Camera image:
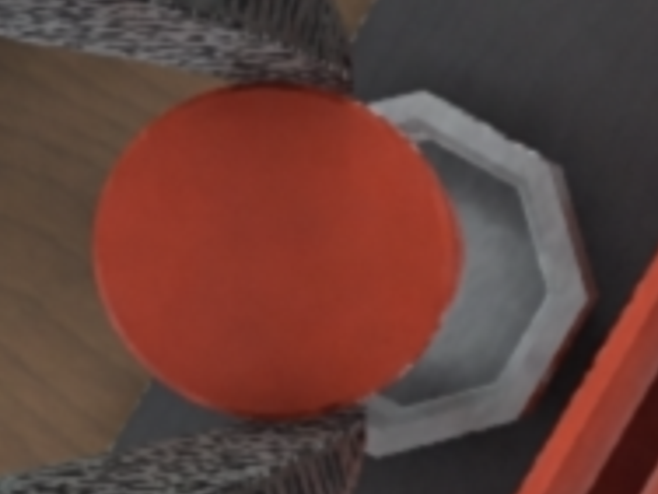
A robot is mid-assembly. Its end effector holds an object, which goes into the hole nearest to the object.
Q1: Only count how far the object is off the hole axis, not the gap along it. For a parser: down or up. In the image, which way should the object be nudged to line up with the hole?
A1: down
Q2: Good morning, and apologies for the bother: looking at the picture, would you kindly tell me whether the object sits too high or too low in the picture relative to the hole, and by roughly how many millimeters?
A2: Too high, by 3.9 mm
